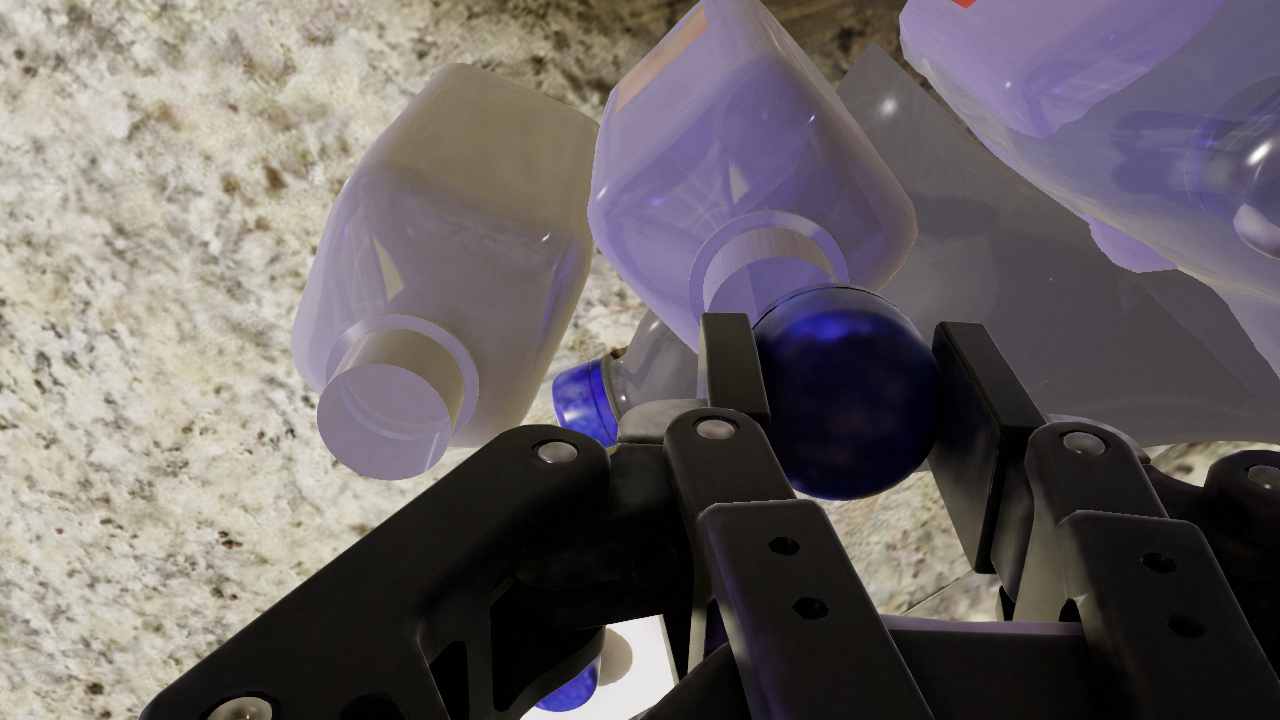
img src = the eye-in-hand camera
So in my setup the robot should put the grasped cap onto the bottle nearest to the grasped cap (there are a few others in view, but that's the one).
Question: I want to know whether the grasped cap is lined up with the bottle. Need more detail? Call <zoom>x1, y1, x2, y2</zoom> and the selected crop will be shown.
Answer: <zoom>690, 180, 1050, 540</zoom>
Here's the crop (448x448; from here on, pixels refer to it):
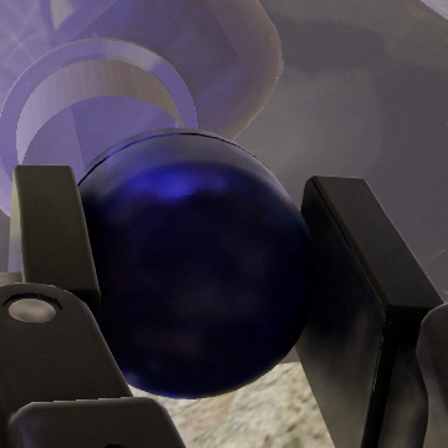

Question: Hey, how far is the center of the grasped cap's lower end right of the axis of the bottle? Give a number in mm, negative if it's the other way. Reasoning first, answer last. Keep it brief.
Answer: Leading end at (171, 241), bottle at (108, 178)
Gap along the axis ≈ 24.6 mm
Pushed straight on, it lands at (146, 165)
Its miss has a component of 40.5 px right
Scale that way ≈ 6.87 px/mm
Offset = 40.5 / 6.87 = 5.9 mm
Answer: 5.9

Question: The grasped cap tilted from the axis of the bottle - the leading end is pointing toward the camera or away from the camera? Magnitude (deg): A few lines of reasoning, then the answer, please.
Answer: If it were straight, the grasped cap would be seen about 28° from end-on
It's seen about 20° from end-on
Its rear end leans 28 - 20 = 8° toward the camera, so its leading end points away from the camera
Answer: Away, 8°

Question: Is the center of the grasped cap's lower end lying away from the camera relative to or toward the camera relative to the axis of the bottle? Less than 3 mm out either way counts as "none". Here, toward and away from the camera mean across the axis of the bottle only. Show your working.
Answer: Leading end at (171, 241), bottle at (108, 178)
Gap along the axis ≈ 24.6 mm
Pushed straight on, it lands at (146, 165)
Its miss has a component of 1.7 px toward the camera
Scale that way ≈ 6.15 px/mm
Offset = 1.7 / 6.15 = 0.3 mm
Answer: none
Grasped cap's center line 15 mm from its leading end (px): (189, 281)
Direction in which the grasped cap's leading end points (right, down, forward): [0.02, -0.31, 0.95]
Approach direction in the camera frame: [0.01, -0.44, 0.90]
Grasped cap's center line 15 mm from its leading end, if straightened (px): (190, 297)
